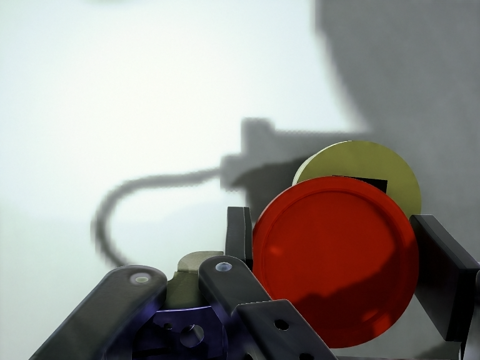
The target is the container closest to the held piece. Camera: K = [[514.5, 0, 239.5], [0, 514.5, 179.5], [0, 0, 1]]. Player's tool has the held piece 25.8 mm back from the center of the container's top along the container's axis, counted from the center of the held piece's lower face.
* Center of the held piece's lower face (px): [329, 259]
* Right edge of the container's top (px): [421, 205]
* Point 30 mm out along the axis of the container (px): [378, 217]
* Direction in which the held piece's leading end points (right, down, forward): [-0.03, 0.04, 1.00]
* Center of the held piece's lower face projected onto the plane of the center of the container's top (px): [318, 242]
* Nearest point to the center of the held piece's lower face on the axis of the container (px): [375, 215]
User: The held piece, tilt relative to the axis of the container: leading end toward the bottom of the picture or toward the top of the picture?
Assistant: Down
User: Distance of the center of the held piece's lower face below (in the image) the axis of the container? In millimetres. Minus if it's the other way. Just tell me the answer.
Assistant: 14
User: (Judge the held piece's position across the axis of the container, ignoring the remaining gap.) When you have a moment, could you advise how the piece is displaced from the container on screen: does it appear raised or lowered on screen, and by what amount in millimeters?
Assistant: Lowered, 14 mm
